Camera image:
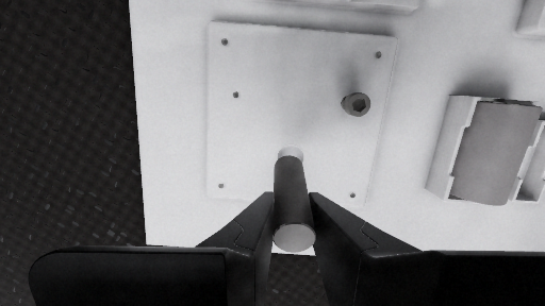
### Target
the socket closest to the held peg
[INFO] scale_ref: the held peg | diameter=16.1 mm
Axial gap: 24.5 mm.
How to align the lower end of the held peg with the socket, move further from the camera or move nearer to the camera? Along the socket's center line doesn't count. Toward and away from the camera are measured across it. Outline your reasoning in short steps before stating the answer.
Leading end at [288, 167], socket at [290, 157]
Gap along the axis ≈ 24.5 mm
Pushed straight in, it lands at [285, 155]
Its miss has a component of 3.0 px nearer to the camera
Scale that way ≈ 1.46 px/mm
Offset = 3.0 / 1.46 = 2.1 mm
Answer: further
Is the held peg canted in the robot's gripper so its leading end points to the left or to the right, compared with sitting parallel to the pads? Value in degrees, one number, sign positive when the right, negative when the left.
1
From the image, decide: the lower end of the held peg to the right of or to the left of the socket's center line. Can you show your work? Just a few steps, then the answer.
Leading end at [288, 167], socket at [290, 157]
Gap along the axis ≈ 24.5 mm
Pushed straight in, it lands at [285, 155]
Its miss has a component of 4.2 px to the left
Scale that way ≈ 1.52 px/mm
Offset = 4.2 / 1.52 = 2.8 mm
Answer: left
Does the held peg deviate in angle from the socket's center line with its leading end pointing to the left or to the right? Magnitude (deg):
4° right
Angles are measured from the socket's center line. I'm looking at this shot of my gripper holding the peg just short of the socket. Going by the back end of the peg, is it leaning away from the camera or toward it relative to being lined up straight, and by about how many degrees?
Away from the camera, 13°
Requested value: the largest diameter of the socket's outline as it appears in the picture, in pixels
26
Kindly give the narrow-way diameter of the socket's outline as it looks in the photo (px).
25
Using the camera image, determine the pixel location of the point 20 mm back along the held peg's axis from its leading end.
[290, 189]
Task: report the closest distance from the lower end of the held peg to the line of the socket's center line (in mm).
3.4
